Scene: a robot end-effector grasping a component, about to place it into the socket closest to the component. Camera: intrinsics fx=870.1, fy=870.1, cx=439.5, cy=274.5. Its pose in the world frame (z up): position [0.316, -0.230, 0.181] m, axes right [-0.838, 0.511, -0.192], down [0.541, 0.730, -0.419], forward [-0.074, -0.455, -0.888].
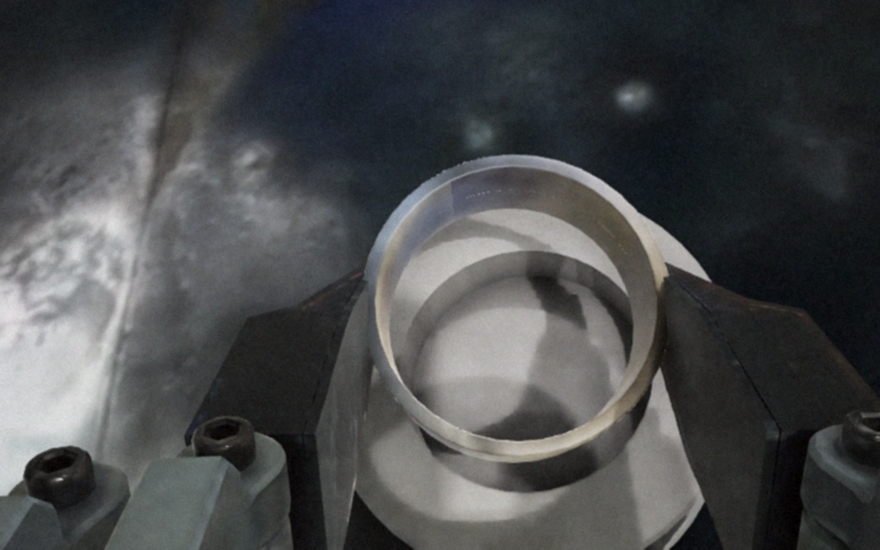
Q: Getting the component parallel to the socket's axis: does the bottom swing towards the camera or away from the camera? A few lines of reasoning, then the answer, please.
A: If it were straight, the component would be seen about 23° from end-on
It's seen about 11° from end-on
Its back end leans 23 - 11 = 12° towards the camera, so its bottom points away from the camera
So: towards

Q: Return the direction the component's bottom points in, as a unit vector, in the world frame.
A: [0.03, -0.24, -0.97]

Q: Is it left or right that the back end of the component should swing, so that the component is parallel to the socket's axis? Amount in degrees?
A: 5 degrees left

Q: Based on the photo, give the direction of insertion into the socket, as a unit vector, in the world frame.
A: [0.00, 0.00, -1.00]

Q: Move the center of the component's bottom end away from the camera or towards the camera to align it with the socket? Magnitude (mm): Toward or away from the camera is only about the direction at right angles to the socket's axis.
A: 0.5 mm towards

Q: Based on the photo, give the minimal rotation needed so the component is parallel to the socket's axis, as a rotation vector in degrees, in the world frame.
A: [14, 1, 0]
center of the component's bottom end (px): (510, 324)
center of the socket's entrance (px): (523, 364)
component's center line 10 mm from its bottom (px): (512, 312)
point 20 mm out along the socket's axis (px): (509, 323)
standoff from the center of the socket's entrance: 18.3 mm
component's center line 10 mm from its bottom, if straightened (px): (502, 300)
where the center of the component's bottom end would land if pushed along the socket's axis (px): (522, 361)
